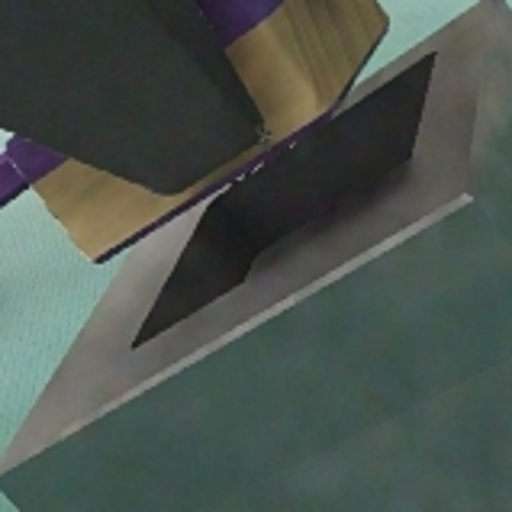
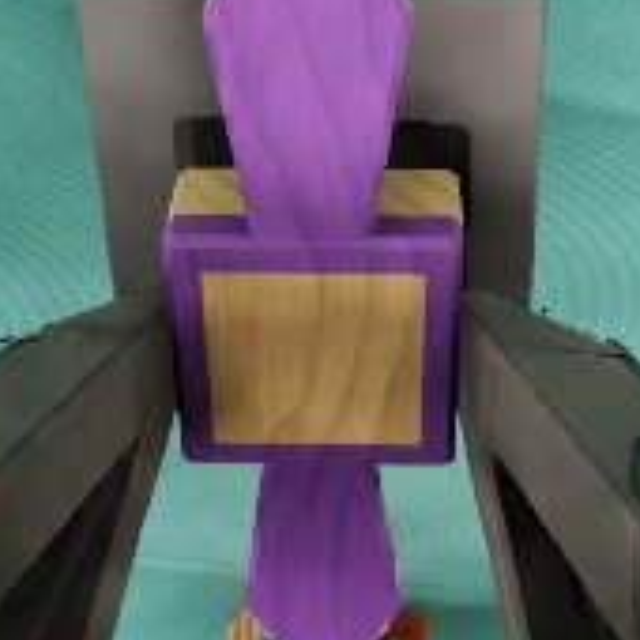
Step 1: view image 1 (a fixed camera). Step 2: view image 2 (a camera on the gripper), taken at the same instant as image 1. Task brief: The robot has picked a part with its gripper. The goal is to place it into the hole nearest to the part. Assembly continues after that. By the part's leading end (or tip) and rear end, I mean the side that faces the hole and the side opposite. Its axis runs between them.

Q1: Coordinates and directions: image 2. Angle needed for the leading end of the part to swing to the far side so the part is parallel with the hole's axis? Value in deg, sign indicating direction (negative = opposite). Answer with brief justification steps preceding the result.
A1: If it were straight, the part would be seen about 34° from end-on
It's seen about 35° from end-on
Its rear end leans 35 - 34 = 1° to the far side, so its leading end points to the near side
So: 1
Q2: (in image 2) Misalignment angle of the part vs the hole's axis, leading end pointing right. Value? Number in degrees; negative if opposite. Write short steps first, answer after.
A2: Leading end at x=320, y=279
10 mm back along its center line: x=317, y=330
If it were straight, that would be at x=309, y=328
The difference has a component of 7.4 px right
At about 8.9 px/mm, that's 7.4 / 8.9 = 0.8 mm
Its rear end leans asin(0.8 / 10) = 5° that way, so its leading end points left
So: -5
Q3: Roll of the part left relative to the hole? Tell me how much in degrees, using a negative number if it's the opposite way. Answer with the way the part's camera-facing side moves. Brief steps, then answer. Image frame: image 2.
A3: Across its leading end, its midline runs from x=188, y=278 to x=454, y=280
Matched to the hole, that would run from x=188, y=280 to x=454, y=278
So it's rolled about 1° right
So: -1
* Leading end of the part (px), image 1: x=250, y=143
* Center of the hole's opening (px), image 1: x=289, y=193
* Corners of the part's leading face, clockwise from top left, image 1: x=189, y=160, x=397, y=23, x=336, y=119, x=90, y=273
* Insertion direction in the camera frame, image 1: [0.64, 0.74, 0.23]
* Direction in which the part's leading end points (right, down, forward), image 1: [0.60, 0.78, 0.17]
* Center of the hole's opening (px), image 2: x=324, y=247
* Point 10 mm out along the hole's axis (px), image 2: x=313, y=293
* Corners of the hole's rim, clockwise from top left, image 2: x=170, y=116, x=471, y=123, x=465, y=369, x=195, y=357
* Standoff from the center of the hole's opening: 6.9 mm
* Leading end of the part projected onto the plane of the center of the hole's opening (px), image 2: x=327, y=248
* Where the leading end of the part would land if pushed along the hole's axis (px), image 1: x=290, y=191
